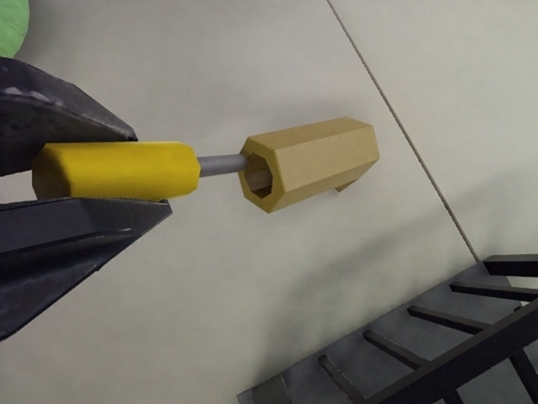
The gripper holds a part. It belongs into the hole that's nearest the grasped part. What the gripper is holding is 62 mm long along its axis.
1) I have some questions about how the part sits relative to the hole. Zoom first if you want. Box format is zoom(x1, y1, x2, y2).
zoom(40, 20, 270, 250)
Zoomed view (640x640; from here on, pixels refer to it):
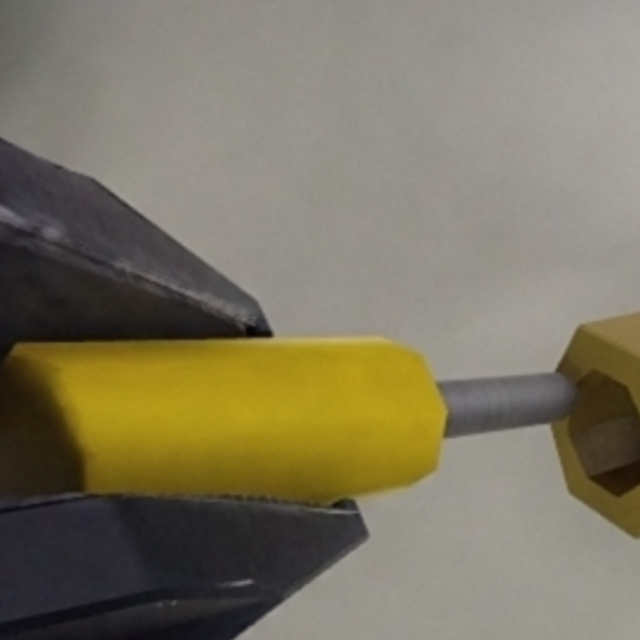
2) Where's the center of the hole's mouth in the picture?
(606, 434)
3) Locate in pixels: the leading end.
(568, 395)
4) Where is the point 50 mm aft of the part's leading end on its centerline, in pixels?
(186, 438)
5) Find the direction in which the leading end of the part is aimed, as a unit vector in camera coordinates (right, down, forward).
[0.53, -0.16, 0.83]
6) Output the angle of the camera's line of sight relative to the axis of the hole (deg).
54°
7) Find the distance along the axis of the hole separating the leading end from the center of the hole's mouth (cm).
0.27 cm
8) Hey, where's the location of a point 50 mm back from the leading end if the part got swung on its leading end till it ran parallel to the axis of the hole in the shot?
(126, 510)
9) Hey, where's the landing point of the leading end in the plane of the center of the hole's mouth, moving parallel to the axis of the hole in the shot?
(585, 391)
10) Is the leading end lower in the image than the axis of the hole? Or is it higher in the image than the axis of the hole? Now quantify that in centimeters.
Higher, 0.57 cm
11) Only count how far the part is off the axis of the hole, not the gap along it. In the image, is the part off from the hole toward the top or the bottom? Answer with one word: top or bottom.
top
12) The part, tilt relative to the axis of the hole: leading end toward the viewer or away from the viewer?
Away
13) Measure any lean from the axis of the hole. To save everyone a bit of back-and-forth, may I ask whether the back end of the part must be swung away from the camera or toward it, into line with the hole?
Away
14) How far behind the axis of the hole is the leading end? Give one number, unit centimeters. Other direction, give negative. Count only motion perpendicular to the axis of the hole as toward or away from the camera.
0.17
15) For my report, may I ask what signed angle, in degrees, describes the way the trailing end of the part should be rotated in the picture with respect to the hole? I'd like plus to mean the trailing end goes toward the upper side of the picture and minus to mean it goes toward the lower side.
-4°
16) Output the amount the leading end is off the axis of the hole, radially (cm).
0.60 cm
